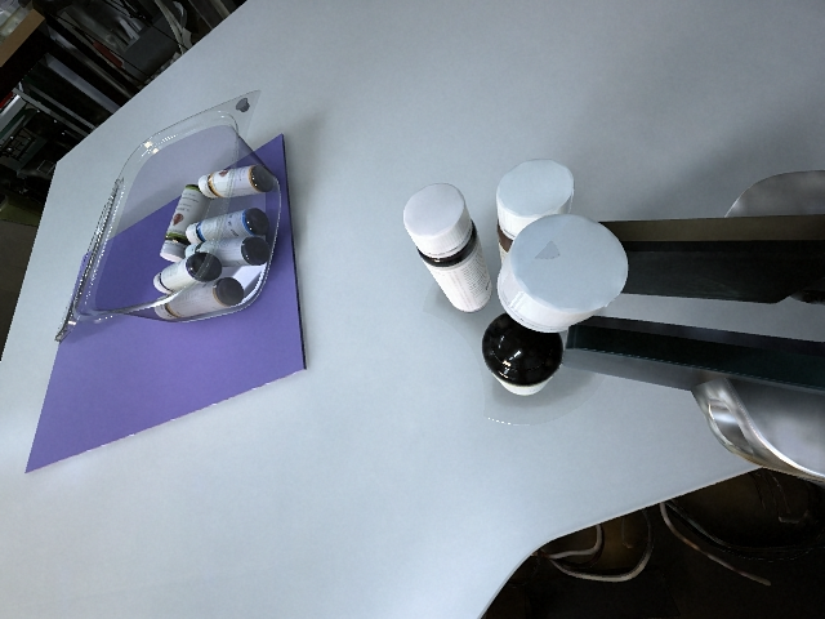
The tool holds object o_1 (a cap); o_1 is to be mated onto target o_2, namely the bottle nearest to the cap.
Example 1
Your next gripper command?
Swing the cap's top 13 degrees to the left, pivoting on its lower end. Shift the cap 5 mm to the left and 10 mm toward the viewer. Then guide it straight on.
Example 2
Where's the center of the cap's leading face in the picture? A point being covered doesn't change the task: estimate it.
(544, 287)
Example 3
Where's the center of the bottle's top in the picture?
(520, 339)
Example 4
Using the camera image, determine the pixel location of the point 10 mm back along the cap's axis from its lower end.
(560, 268)
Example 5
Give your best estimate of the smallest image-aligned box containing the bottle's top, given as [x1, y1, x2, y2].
[490, 312, 552, 369]
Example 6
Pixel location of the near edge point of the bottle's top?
(517, 369)
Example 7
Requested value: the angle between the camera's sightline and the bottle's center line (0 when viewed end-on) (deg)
12 degrees
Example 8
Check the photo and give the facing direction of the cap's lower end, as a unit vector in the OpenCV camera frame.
[0.12, 0.30, 0.95]
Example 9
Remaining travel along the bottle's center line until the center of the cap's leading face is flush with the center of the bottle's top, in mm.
Hard to tell from nearly end-on: probably 13 to 24 mm. A look from the side would help.
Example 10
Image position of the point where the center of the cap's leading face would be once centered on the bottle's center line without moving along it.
(519, 325)
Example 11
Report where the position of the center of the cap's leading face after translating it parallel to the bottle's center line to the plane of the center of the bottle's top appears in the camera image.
(541, 307)
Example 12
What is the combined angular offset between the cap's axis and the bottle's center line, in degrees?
13 degrees
